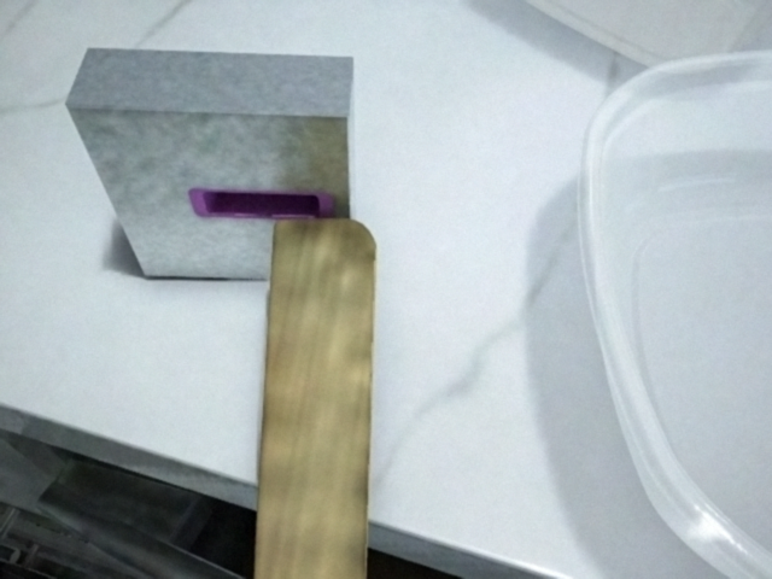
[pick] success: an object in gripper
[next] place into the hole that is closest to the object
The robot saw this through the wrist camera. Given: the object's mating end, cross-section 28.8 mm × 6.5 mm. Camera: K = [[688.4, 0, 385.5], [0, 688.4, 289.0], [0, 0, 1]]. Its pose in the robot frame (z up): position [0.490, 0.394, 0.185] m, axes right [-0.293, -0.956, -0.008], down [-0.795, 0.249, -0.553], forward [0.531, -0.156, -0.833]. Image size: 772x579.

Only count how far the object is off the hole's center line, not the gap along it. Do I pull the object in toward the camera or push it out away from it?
Pull it in toward the camera, 1.5 mm.
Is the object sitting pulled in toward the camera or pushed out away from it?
Pushed out away from the camera, 1.5 mm.
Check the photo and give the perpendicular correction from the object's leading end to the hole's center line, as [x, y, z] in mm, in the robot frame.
[5.6, 17.1, 5.0]
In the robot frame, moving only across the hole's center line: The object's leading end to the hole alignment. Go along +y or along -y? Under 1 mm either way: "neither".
+y
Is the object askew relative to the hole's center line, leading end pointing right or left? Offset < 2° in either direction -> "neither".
neither
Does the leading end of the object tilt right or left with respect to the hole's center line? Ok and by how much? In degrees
left, 1°
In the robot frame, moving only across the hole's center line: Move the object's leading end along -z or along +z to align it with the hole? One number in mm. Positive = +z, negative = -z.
5.0
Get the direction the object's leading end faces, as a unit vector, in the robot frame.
[0.95, -0.31, 0.07]
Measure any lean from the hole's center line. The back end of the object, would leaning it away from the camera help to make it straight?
No
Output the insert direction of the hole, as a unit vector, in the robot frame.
[0.95, -0.31, 0.00]
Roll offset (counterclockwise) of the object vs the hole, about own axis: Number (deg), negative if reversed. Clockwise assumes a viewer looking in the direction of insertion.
-4
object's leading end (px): (327, 222)
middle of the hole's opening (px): (262, 205)
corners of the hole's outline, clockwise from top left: (201, 191), (318, 195), (320, 218), (208, 214)
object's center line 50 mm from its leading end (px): (316, 387)
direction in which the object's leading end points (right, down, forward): [0.01, -0.87, 0.49]
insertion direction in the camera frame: [0.02, -0.83, 0.55]
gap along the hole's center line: 1.8 mm
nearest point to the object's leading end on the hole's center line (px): (261, 209)
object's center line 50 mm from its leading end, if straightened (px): (313, 382)
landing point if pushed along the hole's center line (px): (328, 217)
